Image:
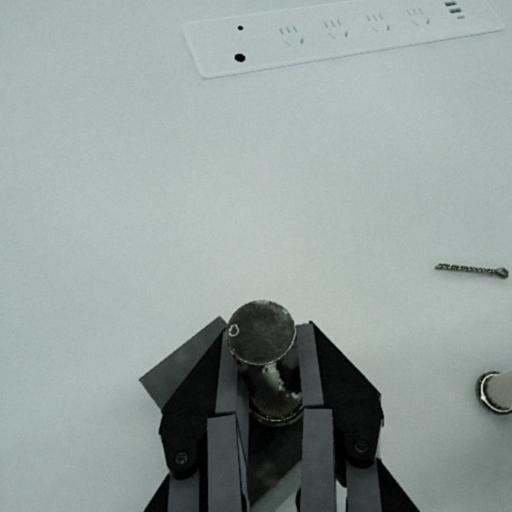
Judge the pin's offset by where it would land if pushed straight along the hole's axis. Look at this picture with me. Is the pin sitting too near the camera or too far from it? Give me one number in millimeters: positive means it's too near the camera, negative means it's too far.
-3 mm
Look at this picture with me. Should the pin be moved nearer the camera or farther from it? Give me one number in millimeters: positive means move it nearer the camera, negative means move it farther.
+3 mm
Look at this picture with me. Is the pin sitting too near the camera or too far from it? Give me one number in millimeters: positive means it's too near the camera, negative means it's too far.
-3 mm
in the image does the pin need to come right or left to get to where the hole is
left
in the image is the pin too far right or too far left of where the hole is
too far right
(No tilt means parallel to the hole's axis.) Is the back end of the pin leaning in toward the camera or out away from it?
toward
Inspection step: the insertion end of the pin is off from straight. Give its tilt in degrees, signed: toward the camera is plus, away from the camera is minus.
-4°
